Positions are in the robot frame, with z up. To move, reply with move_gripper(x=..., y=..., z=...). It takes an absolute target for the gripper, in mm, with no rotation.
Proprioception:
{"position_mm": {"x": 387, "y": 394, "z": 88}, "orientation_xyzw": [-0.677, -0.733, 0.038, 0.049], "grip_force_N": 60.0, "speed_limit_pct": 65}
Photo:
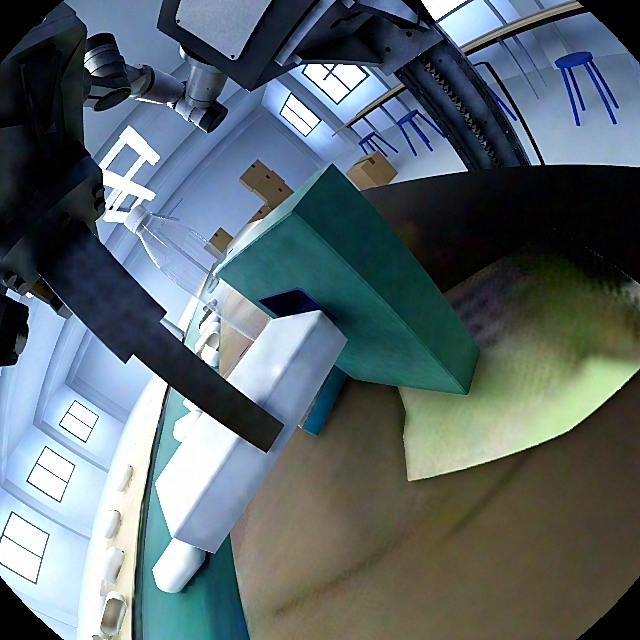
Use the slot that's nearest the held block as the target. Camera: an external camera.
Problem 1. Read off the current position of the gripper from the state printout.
{"x": 387, "y": 394, "z": 88}

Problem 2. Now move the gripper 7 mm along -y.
move_gripper(x=387, y=387, z=88)
